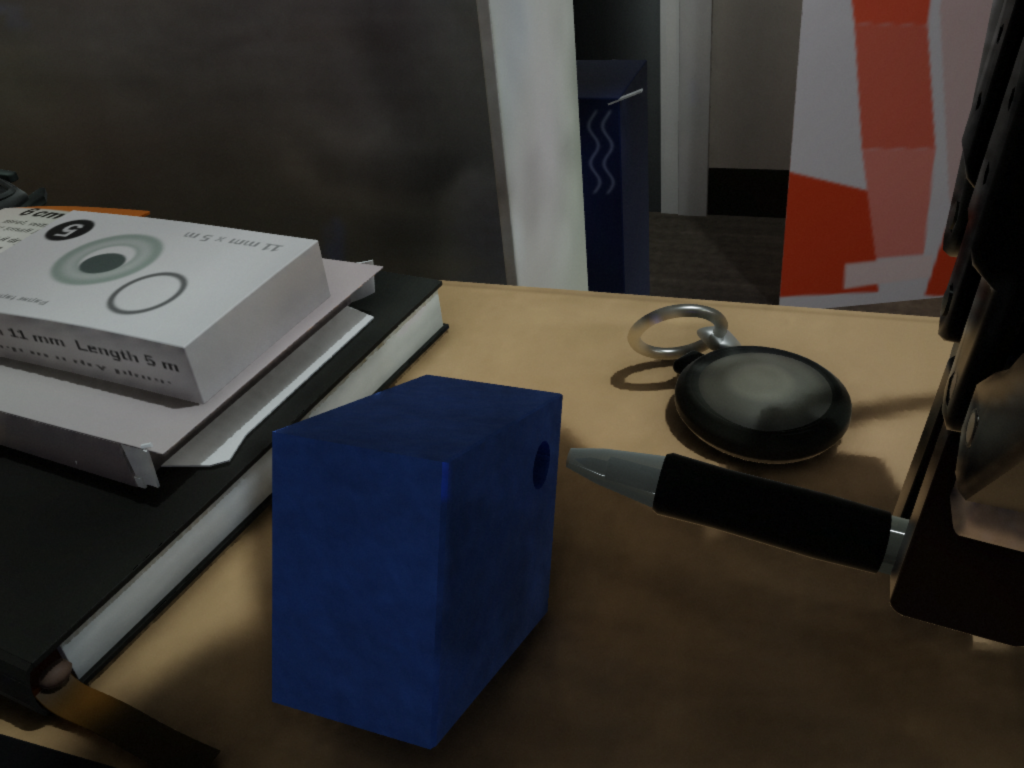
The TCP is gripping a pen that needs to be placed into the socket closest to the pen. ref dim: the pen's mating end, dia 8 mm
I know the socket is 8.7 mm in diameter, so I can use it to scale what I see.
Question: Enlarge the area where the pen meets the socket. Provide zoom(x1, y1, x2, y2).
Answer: zoom(500, 330, 720, 550)
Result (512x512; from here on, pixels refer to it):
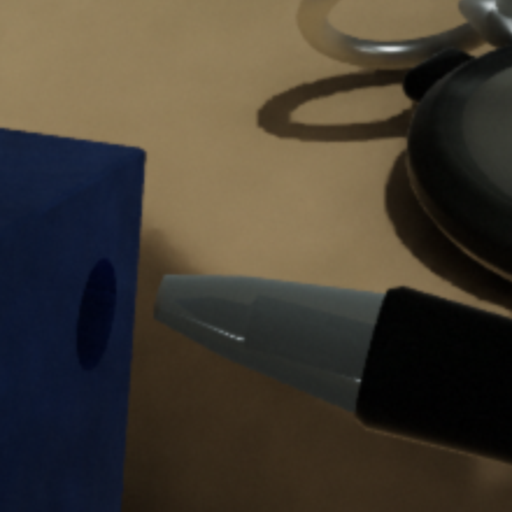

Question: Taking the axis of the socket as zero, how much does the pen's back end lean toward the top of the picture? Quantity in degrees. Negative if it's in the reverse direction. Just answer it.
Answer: -5.5

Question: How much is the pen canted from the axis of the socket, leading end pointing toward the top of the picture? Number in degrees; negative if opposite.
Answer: 5.5

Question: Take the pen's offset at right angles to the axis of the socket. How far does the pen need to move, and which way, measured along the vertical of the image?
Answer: 2.2 mm toward the bottom

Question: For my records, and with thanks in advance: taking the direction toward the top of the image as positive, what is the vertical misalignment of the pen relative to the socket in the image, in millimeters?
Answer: +2.2 mm

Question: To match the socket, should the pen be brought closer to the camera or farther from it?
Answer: Closer

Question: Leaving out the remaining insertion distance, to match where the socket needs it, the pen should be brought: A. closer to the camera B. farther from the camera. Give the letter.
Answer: A

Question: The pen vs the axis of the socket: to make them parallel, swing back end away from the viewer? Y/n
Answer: No

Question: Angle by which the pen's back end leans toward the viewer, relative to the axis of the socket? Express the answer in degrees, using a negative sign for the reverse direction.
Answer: -6.8
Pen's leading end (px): x=160, y=296
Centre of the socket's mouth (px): x=96, y=314
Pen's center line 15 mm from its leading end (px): x=346, y=346
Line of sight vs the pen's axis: 80.5°
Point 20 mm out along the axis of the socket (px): x=355, y=359
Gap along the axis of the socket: 2.5 mm
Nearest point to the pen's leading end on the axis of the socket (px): x=128, y=320
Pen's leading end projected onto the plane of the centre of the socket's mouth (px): x=130, y=291
